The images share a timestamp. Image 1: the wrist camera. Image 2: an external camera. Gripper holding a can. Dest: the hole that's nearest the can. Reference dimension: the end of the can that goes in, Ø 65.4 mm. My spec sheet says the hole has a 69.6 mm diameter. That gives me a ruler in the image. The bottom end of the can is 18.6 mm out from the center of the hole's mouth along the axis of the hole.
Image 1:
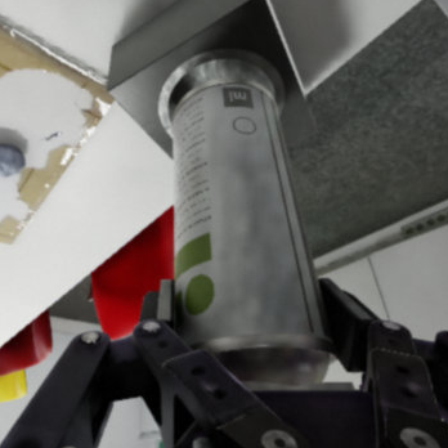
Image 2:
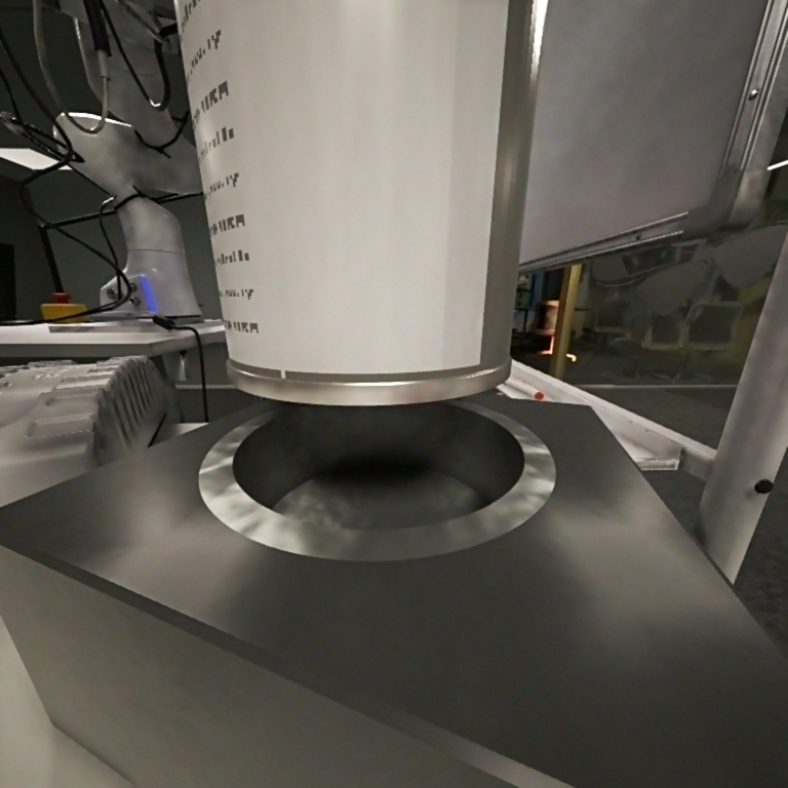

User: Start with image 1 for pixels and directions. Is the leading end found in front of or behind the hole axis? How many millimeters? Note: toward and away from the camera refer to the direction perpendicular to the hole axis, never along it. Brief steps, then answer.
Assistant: Image 1: leading end at (224, 124), hole at (221, 108)
Image 2: leading end at (373, 363), hole at (381, 436)
Let g be the gap along the axis, d the offset away from image 1's camera, and s the offset to the right in image 1
s ≈ 0.9 mm
In image 1 it looks 9.4 mm out along the axis: 0.64 g + 0.77 d = 9.4
In image 2 it looks 18.2 mm out along the axis: 0.91 g - 0.28 d + 0.3 s = 18.2
Solving: g = 18.7 mm, d = -3.3 mm
So: 3.3 mm in front
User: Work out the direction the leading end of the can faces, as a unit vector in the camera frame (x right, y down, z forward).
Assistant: [-0.02, -0.85, 0.52]
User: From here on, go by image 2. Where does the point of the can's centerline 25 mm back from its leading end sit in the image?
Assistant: (370, 256)
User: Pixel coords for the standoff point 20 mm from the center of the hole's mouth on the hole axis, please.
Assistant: (380, 360)
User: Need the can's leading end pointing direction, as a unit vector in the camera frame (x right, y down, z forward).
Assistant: [0.00, 0.96, 0.29]
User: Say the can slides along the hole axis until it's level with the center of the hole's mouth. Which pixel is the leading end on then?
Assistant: (374, 431)
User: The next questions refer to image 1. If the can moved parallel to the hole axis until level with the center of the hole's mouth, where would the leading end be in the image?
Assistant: (221, 104)
